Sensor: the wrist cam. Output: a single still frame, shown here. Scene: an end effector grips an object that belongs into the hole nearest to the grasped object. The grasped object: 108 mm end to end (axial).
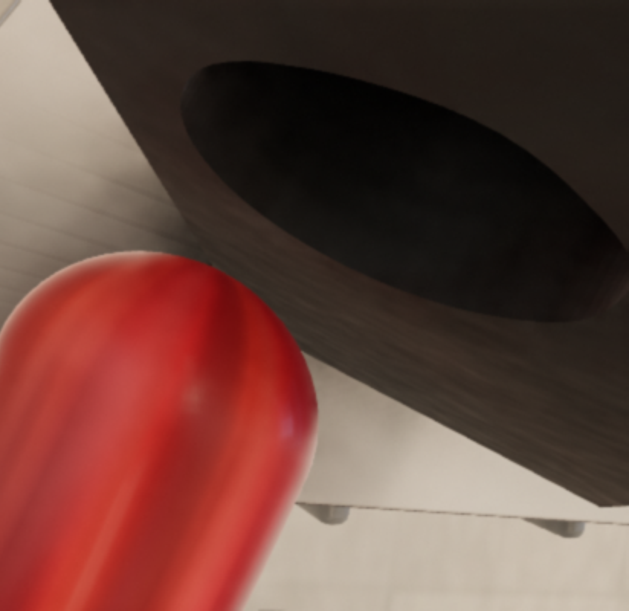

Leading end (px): [241, 283]
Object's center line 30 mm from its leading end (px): [29, 584]
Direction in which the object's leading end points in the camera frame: [0.56, -0.82, -0.12]
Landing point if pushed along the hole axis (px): [283, 213]
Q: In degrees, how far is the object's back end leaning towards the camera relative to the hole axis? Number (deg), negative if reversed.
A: -12
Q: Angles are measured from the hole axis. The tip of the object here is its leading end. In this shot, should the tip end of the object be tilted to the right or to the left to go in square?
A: It should be tilted to the left.
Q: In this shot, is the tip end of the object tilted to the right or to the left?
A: It's tilted to the right.
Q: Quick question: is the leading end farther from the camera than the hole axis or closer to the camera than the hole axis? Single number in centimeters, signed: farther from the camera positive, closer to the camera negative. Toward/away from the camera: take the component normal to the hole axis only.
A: 0.93
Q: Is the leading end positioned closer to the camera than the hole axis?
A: No
